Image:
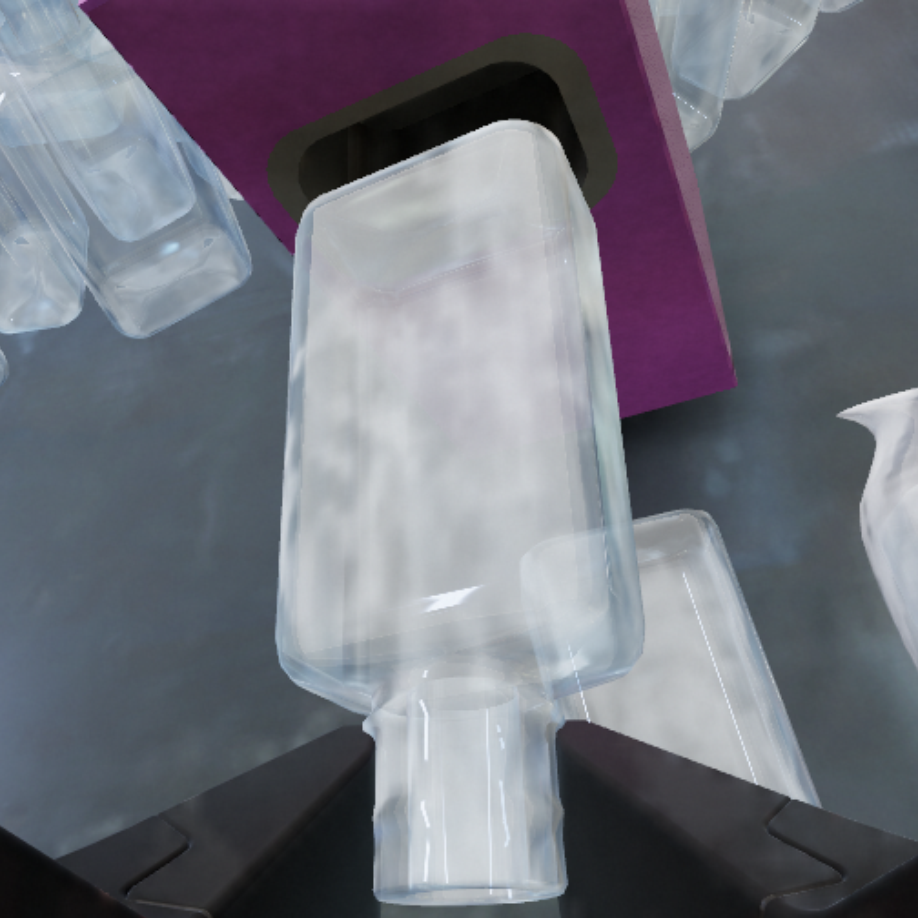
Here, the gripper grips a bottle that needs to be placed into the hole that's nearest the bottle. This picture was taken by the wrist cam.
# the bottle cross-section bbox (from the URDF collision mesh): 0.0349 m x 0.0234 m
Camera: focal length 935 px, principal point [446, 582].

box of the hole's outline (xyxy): [298, 61, 586, 266]
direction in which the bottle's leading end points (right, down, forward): [-0.03, -0.91, 0.41]
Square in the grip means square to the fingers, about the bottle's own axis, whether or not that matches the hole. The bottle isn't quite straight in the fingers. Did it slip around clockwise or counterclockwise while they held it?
It slipped around counterclockwise, 25 degrees.
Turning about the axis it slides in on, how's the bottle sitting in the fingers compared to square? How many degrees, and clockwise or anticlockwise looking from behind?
25 degrees anticlockwise
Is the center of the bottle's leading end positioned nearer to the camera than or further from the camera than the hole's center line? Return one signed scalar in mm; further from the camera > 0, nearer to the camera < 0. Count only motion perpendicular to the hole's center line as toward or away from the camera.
-3.0
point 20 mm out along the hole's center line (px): [449, 294]
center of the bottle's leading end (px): [445, 218]
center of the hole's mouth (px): [443, 176]
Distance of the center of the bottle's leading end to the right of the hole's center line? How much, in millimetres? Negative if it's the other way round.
0.0
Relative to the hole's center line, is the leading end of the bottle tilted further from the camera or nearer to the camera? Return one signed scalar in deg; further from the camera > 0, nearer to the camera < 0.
0
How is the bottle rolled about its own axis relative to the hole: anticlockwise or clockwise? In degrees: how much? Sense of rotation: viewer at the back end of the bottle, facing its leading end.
anticlockwise, 1 degree
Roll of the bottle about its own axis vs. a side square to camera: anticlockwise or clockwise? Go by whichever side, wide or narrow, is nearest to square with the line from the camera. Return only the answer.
anticlockwise
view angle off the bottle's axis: 44 degrees
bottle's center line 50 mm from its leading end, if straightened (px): [463, 581]
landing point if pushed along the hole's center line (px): [442, 157]
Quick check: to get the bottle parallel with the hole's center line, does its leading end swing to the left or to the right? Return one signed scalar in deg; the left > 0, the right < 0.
1
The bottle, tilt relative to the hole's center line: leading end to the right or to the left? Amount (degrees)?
right, 1 degree
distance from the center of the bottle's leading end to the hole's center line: 3.0 mm
